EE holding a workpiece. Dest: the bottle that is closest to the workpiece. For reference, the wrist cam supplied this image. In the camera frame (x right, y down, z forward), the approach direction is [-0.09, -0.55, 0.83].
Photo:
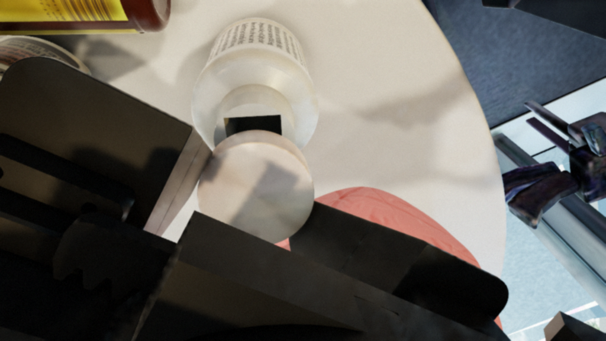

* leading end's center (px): (257, 180)
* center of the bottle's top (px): (254, 141)
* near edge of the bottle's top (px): (256, 103)
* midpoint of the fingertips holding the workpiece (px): (257, 186)
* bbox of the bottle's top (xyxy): [213, 103, 295, 174]
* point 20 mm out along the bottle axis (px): (253, 169)
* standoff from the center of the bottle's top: 11.6 mm
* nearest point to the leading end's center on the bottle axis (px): (254, 156)
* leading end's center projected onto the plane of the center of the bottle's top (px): (257, 164)
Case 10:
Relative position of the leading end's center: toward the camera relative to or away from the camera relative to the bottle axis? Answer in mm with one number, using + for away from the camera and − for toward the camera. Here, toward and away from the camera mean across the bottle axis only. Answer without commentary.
10.4
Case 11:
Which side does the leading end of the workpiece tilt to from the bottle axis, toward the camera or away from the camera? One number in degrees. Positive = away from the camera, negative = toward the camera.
11
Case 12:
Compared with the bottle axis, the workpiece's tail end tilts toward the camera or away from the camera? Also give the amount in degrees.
toward, 11°
